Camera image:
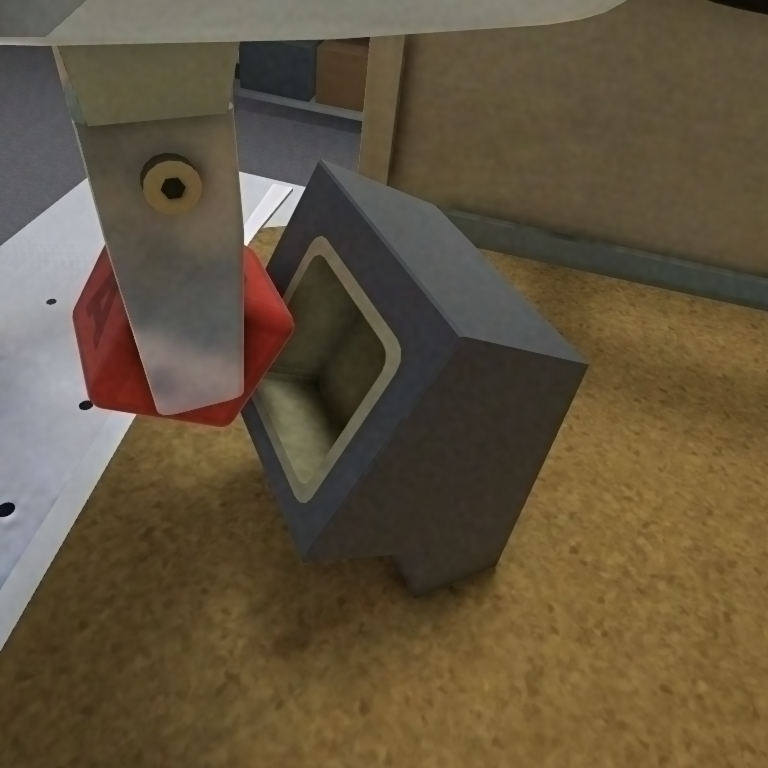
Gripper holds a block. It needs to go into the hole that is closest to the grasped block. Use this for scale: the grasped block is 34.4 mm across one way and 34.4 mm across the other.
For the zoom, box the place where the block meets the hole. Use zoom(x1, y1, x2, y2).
zoom(50, 100, 500, 550)
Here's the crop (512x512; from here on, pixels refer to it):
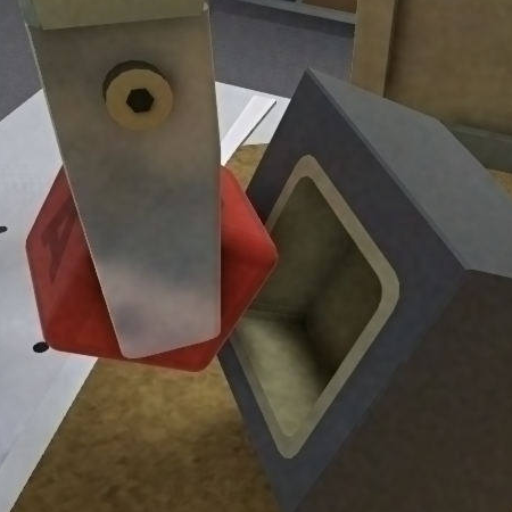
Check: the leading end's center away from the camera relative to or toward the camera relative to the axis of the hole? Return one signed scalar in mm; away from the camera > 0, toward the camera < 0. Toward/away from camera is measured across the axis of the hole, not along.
21
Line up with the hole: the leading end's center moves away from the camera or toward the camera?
Toward
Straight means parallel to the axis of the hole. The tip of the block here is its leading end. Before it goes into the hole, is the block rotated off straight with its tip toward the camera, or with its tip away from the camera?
It's rotated with its tip away from the camera.
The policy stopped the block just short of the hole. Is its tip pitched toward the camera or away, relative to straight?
Its tip is pitched away from the camera.
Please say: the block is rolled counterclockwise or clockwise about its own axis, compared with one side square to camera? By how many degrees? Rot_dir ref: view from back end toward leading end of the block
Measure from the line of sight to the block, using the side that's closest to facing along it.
Clockwise, 30.8 degrees
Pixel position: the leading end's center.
[221, 270]
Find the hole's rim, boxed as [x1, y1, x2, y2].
[228, 168, 388, 444]
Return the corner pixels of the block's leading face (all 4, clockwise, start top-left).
[236, 169], [286, 258], [206, 376], [169, 280]
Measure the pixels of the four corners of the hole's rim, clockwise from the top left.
[304, 168], [388, 292], [288, 444], [228, 312]
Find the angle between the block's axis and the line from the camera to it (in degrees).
60.2 degrees
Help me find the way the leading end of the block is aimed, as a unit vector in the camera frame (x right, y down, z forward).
[0.71, 0.19, 0.68]
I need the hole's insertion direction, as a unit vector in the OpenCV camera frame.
[0.76, 0.10, 0.65]
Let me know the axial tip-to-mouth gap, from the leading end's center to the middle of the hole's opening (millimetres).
6 mm
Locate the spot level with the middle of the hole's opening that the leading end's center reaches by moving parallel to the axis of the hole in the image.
[247, 275]
